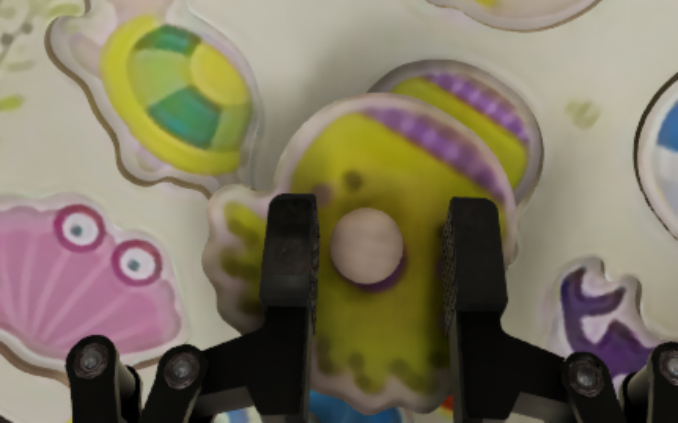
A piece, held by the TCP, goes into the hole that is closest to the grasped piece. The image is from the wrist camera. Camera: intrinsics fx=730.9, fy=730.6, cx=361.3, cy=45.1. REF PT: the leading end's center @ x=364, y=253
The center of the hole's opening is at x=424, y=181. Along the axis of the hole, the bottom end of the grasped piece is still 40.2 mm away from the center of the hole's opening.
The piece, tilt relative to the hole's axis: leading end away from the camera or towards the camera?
away
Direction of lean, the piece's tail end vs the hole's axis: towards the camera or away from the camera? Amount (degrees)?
21 degrees towards
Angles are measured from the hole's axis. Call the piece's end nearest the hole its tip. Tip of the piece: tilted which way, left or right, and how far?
2° to the left
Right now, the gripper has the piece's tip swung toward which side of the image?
Left
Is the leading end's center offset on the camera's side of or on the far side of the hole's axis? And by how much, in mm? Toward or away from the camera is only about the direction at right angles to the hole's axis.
3.9 mm to the camera's side
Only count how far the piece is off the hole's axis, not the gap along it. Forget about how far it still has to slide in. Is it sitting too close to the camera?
Yes
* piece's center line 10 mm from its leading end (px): x=364, y=261
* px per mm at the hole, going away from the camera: 3.8
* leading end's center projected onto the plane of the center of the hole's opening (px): x=366, y=170
